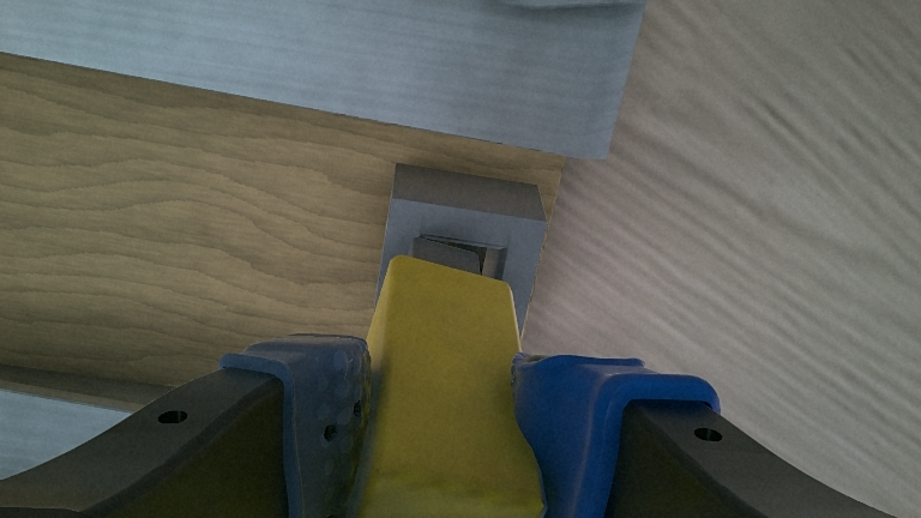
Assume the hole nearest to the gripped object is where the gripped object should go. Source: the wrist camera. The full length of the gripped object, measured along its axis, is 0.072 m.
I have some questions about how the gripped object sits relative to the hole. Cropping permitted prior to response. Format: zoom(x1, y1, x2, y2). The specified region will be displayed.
zoom(310, 180, 580, 450)
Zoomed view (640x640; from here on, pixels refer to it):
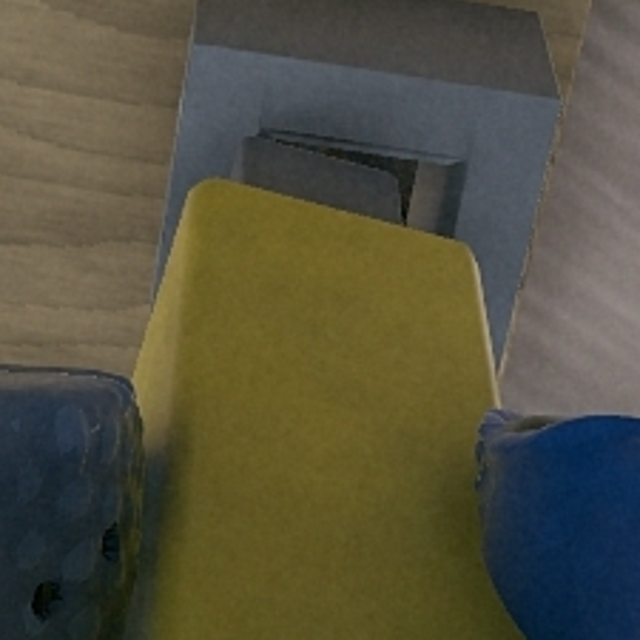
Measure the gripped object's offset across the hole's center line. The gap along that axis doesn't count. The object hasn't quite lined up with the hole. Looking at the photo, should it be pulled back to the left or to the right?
It should be pulled back to the right.
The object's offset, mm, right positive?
-3.7 mm
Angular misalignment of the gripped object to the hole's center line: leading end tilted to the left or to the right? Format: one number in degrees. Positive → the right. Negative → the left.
-0.3
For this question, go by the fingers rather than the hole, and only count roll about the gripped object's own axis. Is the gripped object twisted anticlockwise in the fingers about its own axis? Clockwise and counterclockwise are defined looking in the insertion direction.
No
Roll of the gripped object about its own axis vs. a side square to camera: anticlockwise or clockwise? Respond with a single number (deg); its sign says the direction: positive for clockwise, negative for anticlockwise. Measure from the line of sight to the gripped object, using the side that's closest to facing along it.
16.6
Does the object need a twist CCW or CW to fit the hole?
It needs a 7.1° twist CCW.
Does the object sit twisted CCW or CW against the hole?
It sits twisted 7.1° CW.
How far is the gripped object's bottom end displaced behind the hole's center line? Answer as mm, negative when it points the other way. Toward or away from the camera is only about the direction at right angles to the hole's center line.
-2.9
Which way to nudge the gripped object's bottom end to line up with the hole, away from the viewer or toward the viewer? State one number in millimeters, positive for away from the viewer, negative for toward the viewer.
2.9
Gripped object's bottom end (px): (298, 208)
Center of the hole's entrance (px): (346, 237)
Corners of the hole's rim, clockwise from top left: (264, 134), (462, 163), (425, 335), (234, 308)
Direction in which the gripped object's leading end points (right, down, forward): [-0.03, -0.43, 0.90]
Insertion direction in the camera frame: [-0.02, -0.43, 0.90]
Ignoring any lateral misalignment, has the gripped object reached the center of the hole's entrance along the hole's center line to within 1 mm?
Yes
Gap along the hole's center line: 0.6 mm
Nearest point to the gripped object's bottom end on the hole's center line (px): (347, 241)
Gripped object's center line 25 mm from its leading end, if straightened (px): (297, 375)
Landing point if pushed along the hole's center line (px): (298, 204)
